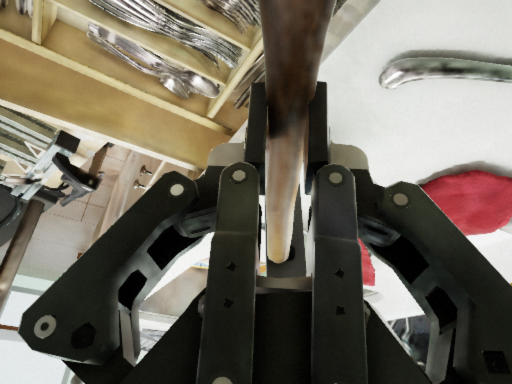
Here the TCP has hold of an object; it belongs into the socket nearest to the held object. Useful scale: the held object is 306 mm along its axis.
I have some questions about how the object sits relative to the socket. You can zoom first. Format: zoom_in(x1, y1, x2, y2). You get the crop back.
zoom_in(220, 200, 320, 300)
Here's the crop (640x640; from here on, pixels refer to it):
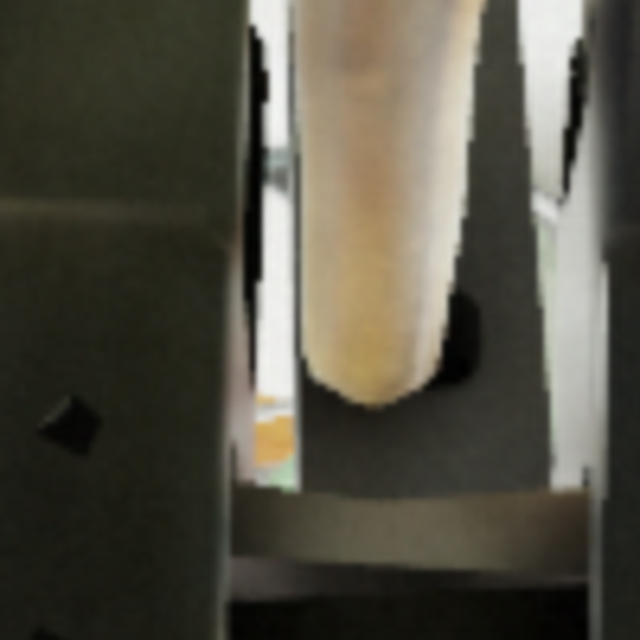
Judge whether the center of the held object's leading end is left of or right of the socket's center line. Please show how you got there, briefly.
Leading end at (372, 352), socket at (411, 334)
Gap along the axis ≈ 0.3 mm
Pushed straight in, it lands at (372, 353)
Its miss has a component of 37.1 px left
Scale that way ≈ 8.33 px/mm
Offset = 37.1 / 8.33 = 4.5 mm
Answer: Left
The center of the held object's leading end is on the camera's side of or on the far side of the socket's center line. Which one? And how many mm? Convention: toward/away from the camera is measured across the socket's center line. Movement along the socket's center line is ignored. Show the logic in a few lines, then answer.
Leading end at (372, 352), socket at (411, 334)
Gap along the axis ≈ 0.3 mm
Pushed straight in, it lands at (372, 353)
Its miss has a component of 23.7 px towards the camera
Scale that way ≈ 7.85 px/mm
Offset = 23.7 / 7.85 = 3.0 mm
Answer: Camera's side, 3.0 mm
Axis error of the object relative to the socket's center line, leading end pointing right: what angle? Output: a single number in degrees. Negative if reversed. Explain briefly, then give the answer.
Leading end at (372, 352)
50 mm back along its center line: (383, 187)
If it were straight, that would be at (387, 178)
The difference has a component of 3.5 px left
At about 9.84 px/mm, that's 3.5 / 9.84 = 0.4 mm
Its back end leans asin(0.4 / 50) = 0° that way
Answer: 0
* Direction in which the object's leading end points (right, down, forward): [0.03, 0.48, 0.87]
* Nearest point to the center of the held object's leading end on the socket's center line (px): (411, 333)
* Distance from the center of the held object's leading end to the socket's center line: 5.4 mm
